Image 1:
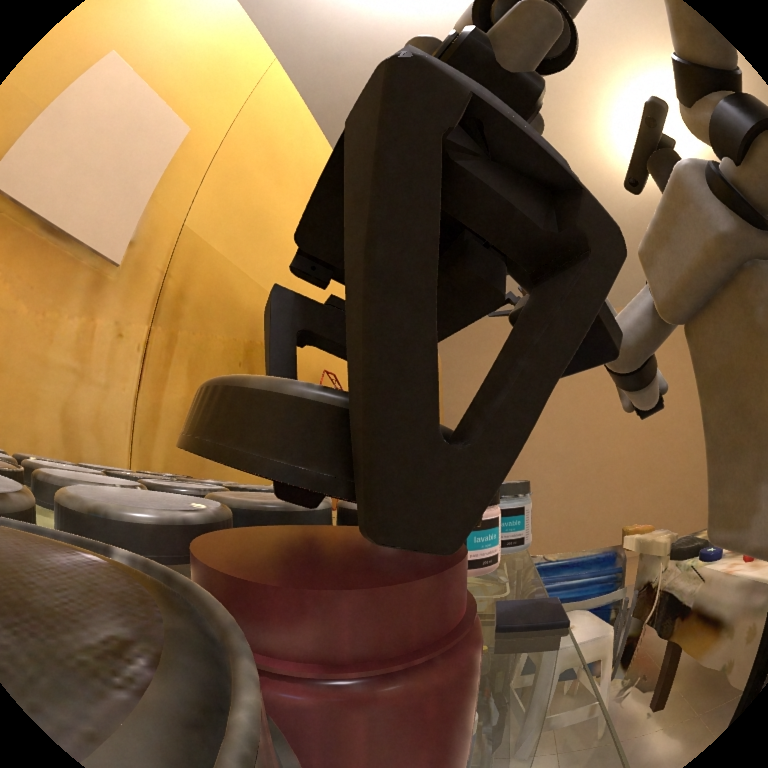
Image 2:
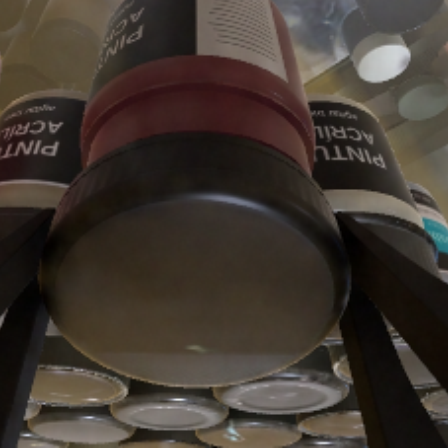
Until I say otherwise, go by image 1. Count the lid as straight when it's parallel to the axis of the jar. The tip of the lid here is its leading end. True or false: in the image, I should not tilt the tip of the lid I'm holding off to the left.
True
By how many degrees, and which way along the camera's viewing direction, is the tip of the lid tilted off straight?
4° toward the camera
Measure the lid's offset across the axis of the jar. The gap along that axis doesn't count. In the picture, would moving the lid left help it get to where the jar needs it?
No
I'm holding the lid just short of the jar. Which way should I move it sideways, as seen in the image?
Right.
